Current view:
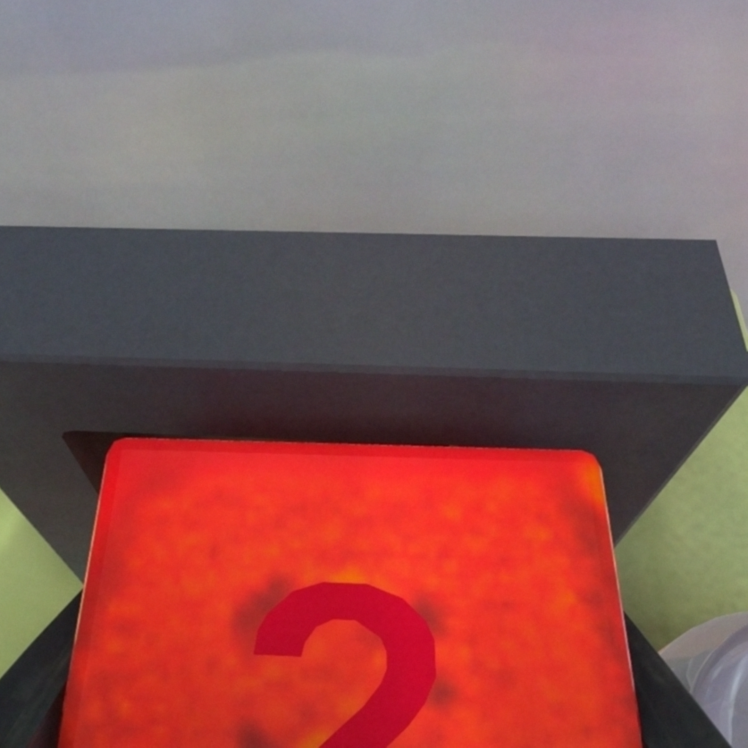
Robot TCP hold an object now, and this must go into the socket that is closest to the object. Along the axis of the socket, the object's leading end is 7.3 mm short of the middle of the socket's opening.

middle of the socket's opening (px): [276, 513]
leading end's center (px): [347, 512]
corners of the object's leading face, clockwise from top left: [109, 430], [598, 443], [512, 569], [184, 557]
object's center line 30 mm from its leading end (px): [344, 730]
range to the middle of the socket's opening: 15.9 cm
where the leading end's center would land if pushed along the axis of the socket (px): [348, 467]
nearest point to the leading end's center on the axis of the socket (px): [273, 553]
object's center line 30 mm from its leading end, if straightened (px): [341, 728]

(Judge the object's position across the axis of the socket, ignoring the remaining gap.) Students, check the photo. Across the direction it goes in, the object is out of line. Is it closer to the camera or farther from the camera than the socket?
Closer

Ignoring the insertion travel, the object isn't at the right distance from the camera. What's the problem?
It's too close to the camera.

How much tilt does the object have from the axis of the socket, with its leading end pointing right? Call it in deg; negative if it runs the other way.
-1

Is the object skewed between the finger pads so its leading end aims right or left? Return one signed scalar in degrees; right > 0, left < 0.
0

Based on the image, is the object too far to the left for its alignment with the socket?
No

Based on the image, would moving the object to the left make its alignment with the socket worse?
No

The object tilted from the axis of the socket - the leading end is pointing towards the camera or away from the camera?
towards

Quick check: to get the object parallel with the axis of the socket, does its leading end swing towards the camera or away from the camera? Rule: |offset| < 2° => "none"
away
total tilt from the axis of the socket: 3°
